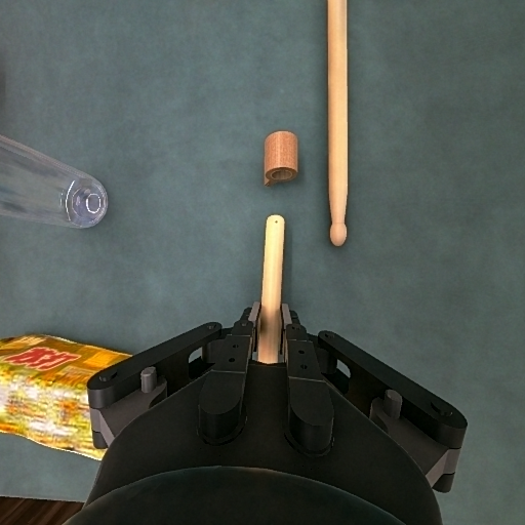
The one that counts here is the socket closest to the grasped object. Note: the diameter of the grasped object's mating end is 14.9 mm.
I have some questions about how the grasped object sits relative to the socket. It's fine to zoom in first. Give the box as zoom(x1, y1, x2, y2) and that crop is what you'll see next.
zoom(210, 140, 350, 280)
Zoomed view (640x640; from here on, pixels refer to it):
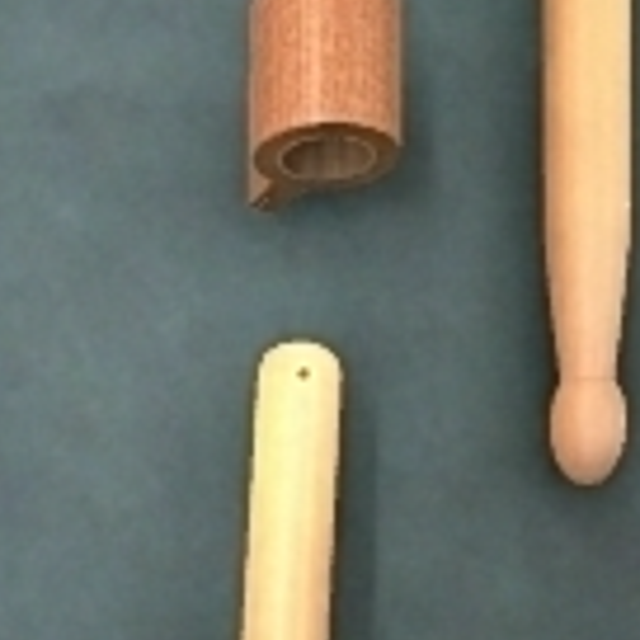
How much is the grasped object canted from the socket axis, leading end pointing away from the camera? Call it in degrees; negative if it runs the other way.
6
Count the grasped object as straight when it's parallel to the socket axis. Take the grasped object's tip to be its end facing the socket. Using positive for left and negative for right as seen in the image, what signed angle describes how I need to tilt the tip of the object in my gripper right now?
3°
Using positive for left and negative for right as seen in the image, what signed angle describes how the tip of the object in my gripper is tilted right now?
-3°
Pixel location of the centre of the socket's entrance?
[326, 159]
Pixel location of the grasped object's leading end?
[301, 346]
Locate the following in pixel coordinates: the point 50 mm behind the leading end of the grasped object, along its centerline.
[285, 620]
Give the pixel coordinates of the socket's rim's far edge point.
[325, 178]
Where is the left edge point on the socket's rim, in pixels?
[281, 161]
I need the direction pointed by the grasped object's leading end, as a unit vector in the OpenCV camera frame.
[0.06, -0.99, 0.08]
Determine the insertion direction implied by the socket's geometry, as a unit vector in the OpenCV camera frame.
[-0.01, -1.00, -0.02]
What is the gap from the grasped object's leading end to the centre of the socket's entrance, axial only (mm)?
32.9 mm
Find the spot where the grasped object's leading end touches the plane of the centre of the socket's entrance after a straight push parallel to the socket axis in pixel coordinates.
[300, 164]
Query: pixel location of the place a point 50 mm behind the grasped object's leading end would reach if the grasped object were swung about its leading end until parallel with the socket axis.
[302, 619]
